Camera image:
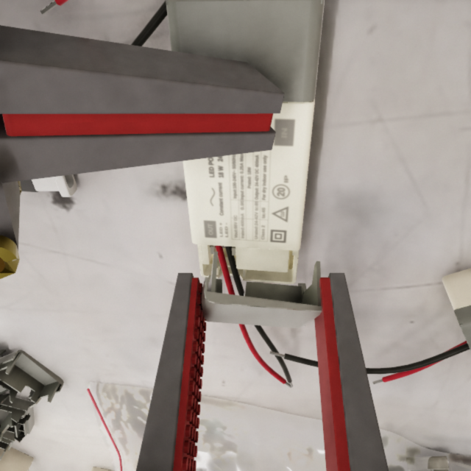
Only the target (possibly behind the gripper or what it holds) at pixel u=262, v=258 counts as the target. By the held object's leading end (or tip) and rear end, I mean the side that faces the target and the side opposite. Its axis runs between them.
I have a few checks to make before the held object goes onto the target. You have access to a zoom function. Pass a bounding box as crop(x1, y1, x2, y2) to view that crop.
crop(200, 170, 360, 330)
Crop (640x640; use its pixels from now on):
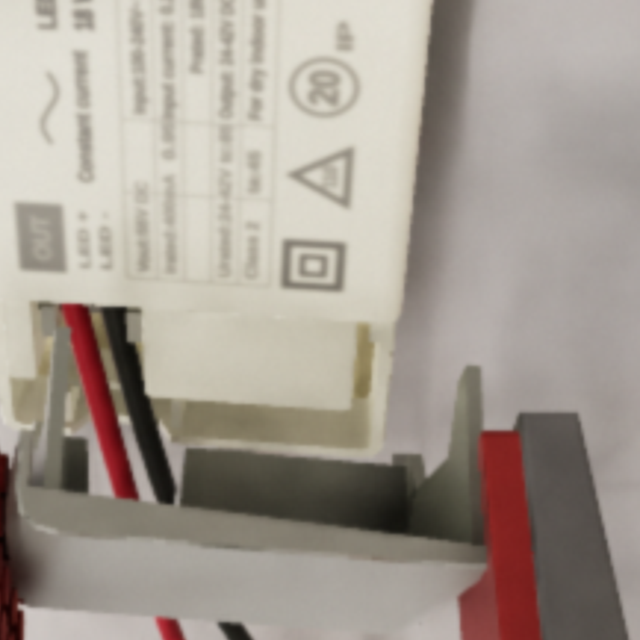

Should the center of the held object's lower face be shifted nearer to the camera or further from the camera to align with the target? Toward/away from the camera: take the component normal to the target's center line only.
Further

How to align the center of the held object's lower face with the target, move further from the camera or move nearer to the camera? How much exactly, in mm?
Further, 3.4 mm

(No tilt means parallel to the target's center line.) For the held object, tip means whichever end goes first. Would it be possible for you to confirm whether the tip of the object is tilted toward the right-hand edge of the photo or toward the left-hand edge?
It is tilted toward the left-hand edge.

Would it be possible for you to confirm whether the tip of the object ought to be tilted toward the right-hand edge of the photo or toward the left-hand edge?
It ought to be tilted toward the right-hand edge.

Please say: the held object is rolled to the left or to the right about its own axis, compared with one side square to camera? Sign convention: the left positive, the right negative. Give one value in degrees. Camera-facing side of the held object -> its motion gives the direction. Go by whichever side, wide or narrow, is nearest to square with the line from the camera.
-11

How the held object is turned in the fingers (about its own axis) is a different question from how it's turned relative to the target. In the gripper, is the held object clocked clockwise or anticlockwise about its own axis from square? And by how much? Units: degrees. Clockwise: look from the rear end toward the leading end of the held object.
Clockwise, 12 degrees

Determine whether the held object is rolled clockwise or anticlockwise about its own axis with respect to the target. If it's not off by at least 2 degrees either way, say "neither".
Clockwise

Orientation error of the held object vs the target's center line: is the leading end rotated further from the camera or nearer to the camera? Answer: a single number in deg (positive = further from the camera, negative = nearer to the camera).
-27

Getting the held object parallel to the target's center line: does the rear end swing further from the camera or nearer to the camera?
Nearer
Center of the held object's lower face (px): (244, 392)
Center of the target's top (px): (247, 356)
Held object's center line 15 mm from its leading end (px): (242, 560)
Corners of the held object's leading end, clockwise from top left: (55, 325), (481, 366), (404, 449), (32, 416)
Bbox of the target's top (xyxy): [139, 295, 360, 414]
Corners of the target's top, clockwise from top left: (139, 295), (360, 309), (352, 414), (142, 399)
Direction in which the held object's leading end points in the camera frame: [0.04, -0.90, 0.43]
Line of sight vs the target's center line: 41 degrees
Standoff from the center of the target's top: 8.8 mm
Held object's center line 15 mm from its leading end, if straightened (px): (230, 517)
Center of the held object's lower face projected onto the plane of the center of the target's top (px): (252, 328)
